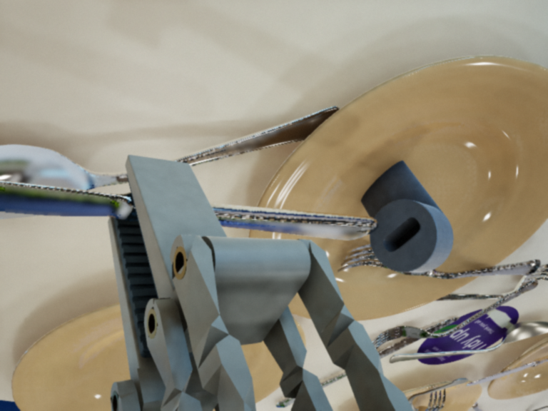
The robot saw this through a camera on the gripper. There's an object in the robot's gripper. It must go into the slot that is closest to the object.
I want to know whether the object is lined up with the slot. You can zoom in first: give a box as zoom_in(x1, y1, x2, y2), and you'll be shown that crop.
zoom_in(210, 110, 430, 330)
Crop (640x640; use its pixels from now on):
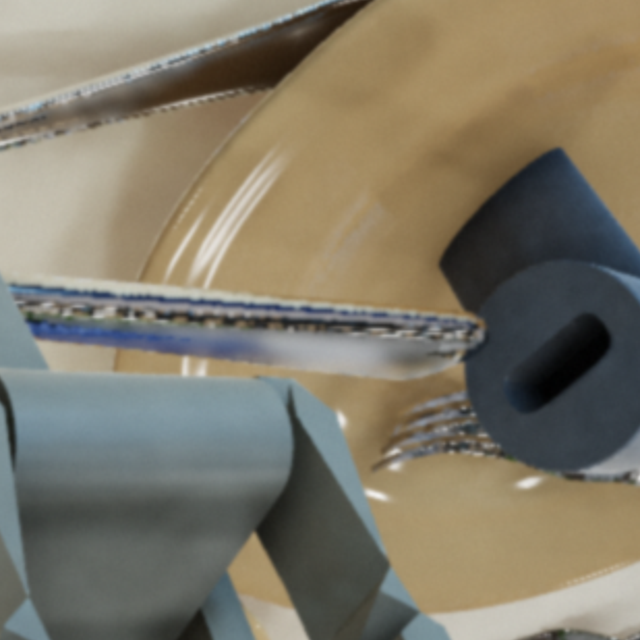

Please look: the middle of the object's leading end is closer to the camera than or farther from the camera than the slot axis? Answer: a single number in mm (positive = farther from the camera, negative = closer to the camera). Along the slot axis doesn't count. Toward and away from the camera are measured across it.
1.7

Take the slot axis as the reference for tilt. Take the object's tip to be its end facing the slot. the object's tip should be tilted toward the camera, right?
no

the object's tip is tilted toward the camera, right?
yes
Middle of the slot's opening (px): [556, 365]
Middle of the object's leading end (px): [466, 350]
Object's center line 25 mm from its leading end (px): [350, 338]
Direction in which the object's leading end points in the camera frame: [0.82, 0.11, 0.56]

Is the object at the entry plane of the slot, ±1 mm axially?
No
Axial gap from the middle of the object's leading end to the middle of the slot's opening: 28.1 mm
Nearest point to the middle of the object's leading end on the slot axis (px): [474, 352]
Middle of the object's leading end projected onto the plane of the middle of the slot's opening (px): [547, 363]
